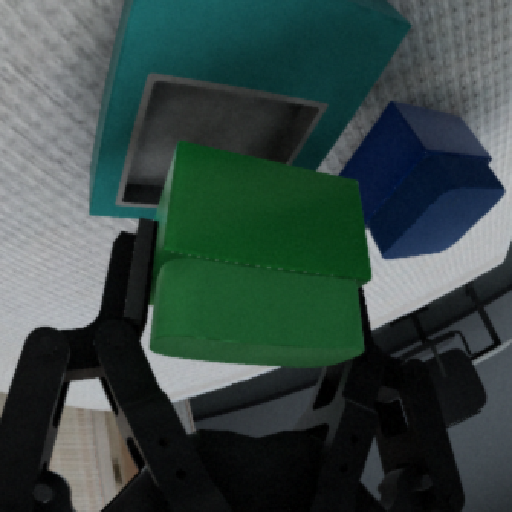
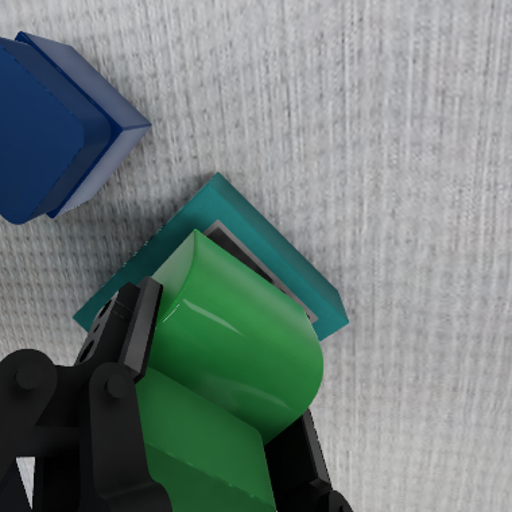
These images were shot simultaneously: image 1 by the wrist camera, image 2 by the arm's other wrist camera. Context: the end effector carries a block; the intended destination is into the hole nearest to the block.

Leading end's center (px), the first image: [244, 211]
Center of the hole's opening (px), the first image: [215, 157]
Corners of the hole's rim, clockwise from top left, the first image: [154, 79], [320, 107], [257, 210], [121, 202]
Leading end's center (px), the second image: [204, 318]
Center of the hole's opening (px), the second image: [218, 307]
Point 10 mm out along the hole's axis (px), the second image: [215, 320]
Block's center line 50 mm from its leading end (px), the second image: [212, 439]
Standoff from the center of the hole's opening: 22 mm
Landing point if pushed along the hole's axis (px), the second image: [213, 290]
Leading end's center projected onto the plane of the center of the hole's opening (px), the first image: [231, 168]

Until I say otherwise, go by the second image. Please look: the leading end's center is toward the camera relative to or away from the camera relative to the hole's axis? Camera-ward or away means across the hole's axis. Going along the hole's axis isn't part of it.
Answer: Toward

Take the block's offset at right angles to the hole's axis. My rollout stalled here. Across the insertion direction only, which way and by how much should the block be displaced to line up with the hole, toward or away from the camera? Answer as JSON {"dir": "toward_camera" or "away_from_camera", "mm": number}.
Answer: {"dir": "away_from_camera", "mm": 9}

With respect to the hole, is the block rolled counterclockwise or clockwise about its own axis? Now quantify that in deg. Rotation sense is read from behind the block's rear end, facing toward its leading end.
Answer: Counterclockwise, 3.5°

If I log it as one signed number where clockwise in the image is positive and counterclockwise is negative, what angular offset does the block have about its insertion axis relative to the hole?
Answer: -3.5°

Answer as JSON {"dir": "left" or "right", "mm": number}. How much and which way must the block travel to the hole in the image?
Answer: {"dir": "right", "mm": 5}

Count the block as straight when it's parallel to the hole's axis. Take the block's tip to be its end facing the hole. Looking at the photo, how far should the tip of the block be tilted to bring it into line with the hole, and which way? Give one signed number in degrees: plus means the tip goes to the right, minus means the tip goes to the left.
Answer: 14.5°

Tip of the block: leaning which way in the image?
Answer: Left

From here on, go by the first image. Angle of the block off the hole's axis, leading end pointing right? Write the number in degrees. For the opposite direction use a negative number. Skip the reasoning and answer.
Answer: 14.5

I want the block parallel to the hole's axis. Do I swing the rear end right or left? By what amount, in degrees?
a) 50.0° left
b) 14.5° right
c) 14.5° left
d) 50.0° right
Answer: b
